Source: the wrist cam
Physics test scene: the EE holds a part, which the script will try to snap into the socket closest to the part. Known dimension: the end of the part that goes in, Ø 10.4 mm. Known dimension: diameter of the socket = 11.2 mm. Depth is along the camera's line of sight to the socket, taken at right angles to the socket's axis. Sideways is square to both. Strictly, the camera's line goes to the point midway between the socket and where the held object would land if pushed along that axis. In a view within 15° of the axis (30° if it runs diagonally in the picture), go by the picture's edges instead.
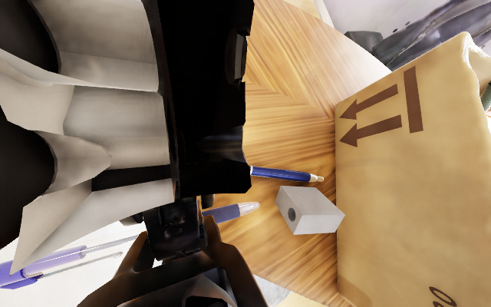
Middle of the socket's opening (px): (291, 214)
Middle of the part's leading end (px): (258, 204)
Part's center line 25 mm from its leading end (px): (228, 212)
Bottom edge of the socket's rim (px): (292, 221)
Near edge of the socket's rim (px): (295, 214)
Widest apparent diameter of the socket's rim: 14 px
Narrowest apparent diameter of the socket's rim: 8 px
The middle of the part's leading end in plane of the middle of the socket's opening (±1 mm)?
No
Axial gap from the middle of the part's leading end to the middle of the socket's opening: 31.5 mm
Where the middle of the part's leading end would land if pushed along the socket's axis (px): (292, 205)
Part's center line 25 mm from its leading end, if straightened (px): (227, 204)
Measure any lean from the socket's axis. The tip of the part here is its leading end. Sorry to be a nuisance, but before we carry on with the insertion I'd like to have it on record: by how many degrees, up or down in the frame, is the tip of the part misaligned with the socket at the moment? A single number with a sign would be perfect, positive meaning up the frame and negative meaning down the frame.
+14°
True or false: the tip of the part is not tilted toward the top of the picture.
False
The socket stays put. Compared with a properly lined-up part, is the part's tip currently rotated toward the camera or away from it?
The tip is rotated 2° away from the camera.
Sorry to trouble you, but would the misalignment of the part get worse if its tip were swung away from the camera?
Yes
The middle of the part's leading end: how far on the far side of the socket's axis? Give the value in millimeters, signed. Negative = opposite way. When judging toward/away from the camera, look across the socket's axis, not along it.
-3.1
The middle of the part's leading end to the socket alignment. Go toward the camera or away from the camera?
Away
